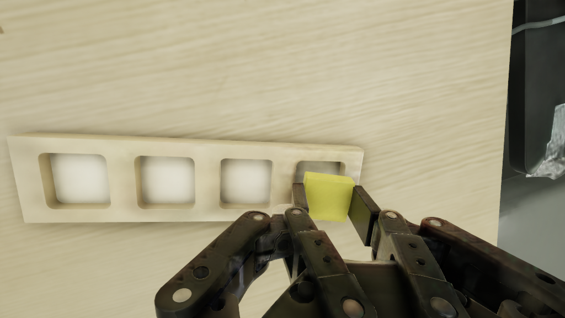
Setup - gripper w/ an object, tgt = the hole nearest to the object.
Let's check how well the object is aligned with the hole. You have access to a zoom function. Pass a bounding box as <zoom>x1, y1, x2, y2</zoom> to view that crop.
<zoom>270, 150, 370, 250</zoom>
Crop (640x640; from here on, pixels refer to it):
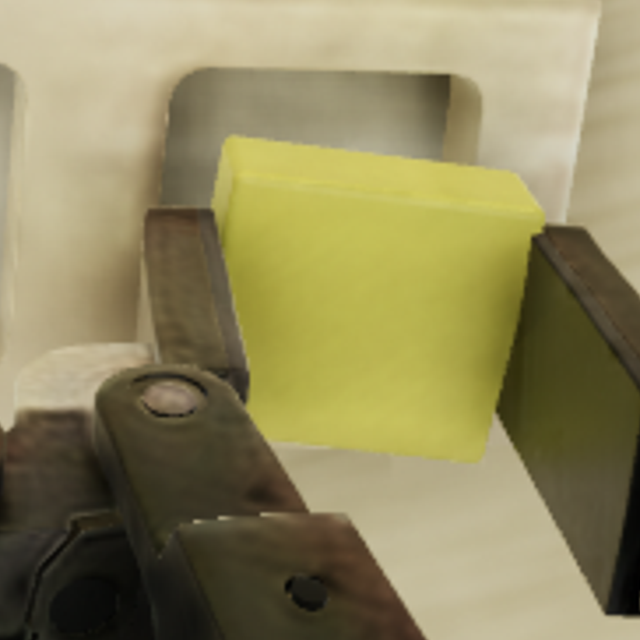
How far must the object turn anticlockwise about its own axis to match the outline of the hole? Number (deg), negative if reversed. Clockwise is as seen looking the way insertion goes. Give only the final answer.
4
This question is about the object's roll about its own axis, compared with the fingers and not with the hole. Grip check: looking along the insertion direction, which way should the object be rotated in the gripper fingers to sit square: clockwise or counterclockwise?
Counterclockwise
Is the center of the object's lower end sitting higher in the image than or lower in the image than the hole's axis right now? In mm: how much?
3.4 mm lower
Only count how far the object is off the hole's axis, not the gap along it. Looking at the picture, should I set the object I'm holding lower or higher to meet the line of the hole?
higher
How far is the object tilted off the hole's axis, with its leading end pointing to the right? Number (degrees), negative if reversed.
7
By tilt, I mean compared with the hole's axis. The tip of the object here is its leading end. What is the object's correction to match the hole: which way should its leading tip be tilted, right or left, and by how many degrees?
Left, 7 degrees
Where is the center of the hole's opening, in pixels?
(314, 227)
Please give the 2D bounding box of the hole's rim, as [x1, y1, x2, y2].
[142, 64, 489, 377]
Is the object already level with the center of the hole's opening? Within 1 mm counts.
no
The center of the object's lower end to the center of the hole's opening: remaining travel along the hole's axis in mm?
5.8 mm
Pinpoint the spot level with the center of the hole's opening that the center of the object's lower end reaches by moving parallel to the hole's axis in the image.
(328, 255)
